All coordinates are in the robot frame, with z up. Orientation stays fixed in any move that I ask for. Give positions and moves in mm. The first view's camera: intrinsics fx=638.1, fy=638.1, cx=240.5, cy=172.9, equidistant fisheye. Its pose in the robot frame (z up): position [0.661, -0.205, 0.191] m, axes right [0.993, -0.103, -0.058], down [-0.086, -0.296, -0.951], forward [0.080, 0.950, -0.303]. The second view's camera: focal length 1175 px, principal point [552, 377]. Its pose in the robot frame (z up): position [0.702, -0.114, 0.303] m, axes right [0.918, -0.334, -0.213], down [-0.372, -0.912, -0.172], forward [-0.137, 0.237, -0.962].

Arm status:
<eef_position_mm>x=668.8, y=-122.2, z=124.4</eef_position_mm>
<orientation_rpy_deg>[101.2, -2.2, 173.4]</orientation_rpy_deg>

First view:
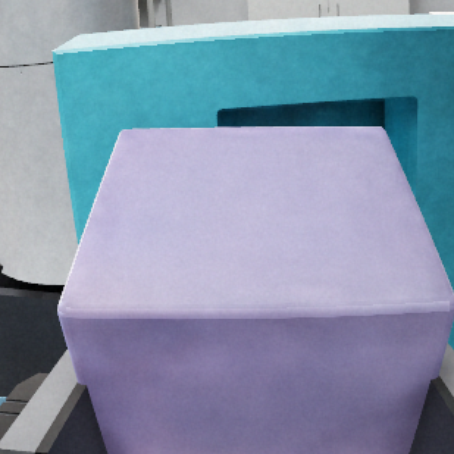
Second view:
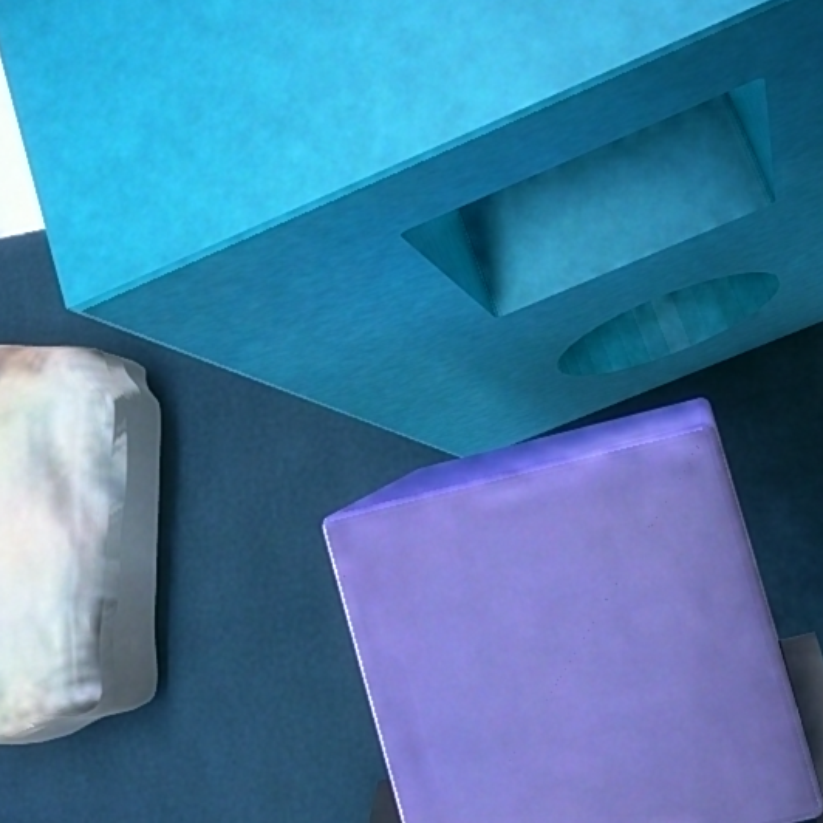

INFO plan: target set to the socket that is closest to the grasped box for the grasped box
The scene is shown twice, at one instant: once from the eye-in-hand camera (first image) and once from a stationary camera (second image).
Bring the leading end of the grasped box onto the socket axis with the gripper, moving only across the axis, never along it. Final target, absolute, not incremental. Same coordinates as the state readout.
x=690.3, y=-122.2, z=119.1
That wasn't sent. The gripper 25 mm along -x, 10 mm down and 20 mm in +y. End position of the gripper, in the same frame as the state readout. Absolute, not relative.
x=643.8, y=-102.2, z=114.4
